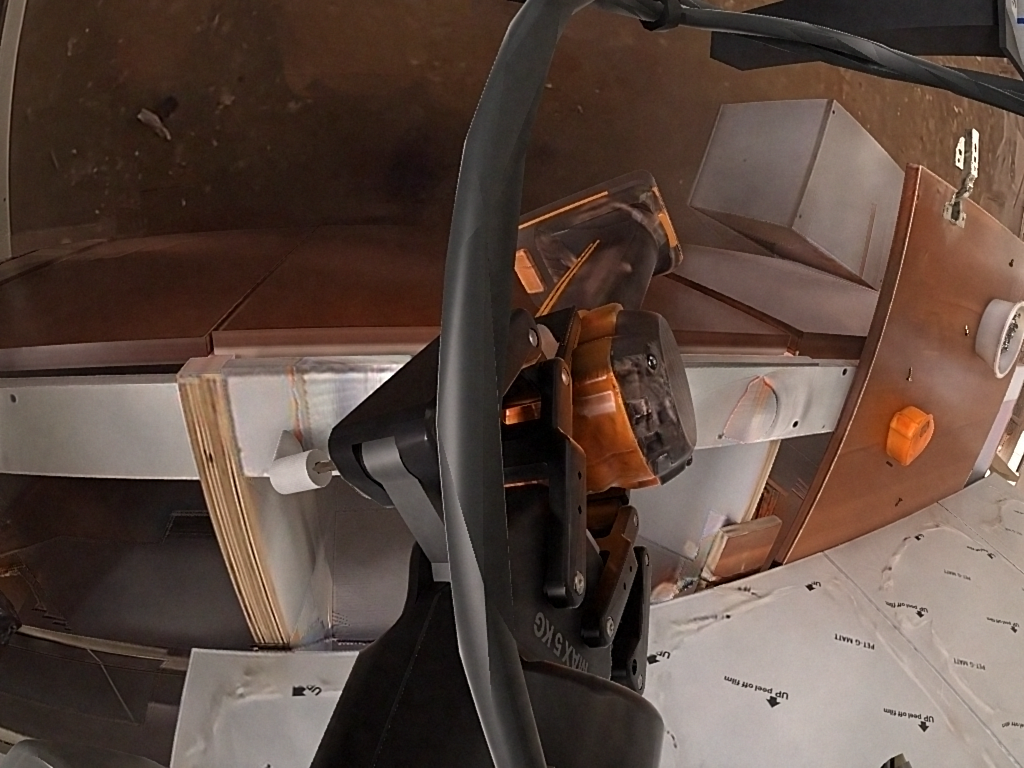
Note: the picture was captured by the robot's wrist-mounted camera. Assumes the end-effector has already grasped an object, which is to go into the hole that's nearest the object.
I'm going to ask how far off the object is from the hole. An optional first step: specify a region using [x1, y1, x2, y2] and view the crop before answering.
[260, 430, 360, 530]
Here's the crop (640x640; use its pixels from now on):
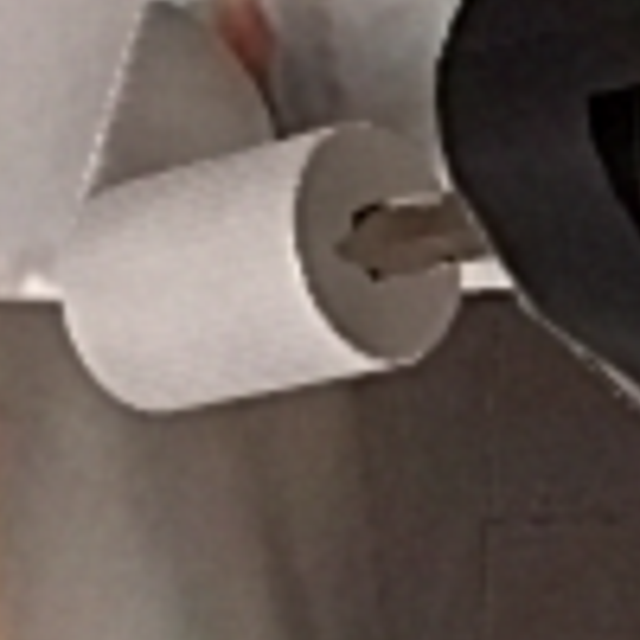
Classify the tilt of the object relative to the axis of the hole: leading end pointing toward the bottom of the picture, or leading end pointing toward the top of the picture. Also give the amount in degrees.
up, 1°
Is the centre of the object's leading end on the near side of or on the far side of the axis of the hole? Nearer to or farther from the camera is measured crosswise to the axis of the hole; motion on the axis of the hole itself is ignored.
near side
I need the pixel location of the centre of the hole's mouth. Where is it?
[379, 242]
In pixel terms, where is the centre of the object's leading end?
[341, 250]
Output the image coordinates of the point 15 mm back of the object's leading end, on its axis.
[449, 227]
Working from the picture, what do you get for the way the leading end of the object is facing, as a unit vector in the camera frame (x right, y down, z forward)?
[-0.86, 0.25, 0.44]
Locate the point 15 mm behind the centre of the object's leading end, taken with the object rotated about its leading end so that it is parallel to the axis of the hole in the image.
[463, 221]
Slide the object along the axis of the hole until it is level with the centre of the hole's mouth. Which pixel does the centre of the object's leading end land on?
[318, 256]
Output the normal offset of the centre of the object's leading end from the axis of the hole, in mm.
8 mm
